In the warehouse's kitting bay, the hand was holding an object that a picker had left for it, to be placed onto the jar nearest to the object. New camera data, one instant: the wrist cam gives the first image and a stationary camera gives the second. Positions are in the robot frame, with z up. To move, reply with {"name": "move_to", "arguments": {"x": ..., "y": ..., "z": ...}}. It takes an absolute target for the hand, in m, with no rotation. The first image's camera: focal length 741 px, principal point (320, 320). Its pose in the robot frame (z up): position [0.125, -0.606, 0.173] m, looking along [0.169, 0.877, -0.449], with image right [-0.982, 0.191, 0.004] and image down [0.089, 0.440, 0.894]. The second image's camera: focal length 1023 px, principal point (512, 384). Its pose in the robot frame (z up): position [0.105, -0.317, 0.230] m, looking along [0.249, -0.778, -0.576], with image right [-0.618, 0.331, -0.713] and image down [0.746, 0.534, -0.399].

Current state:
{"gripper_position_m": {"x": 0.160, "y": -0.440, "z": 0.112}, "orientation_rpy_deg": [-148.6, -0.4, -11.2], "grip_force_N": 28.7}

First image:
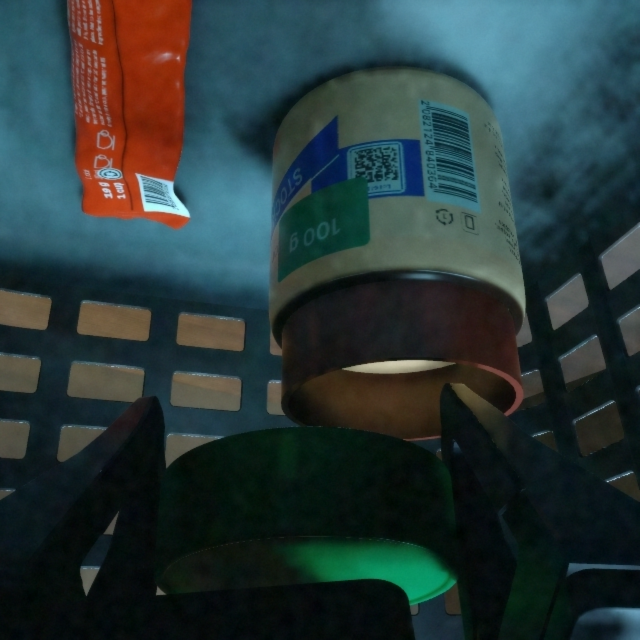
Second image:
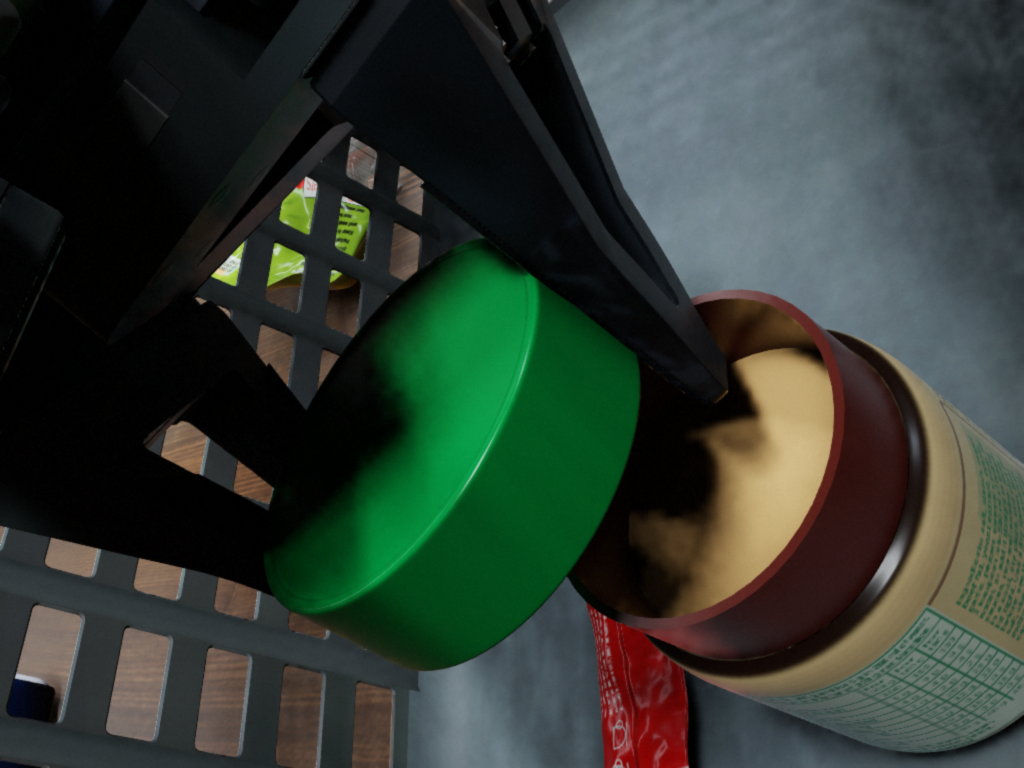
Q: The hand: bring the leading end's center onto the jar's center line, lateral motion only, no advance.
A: {"name": "move_to", "arguments": {"x": 0.138, "y": -0.433, "z": 0.112}}
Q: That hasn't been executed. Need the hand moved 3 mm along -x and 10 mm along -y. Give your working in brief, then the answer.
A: Now at {"x": 0.160, "y": -0.440, "z": 0.112}
Move by {"x": -0.003, "y": -0.010, "z": 0.000}
x: 0.160 - 0.003 = 0.157
y: -0.440 - 0.010 = -0.450
z: 0.112 + 0.000 = 0.112
Answer: {"name": "move_to", "arguments": {"x": 0.157, "y": -0.450, "z": 0.112}}
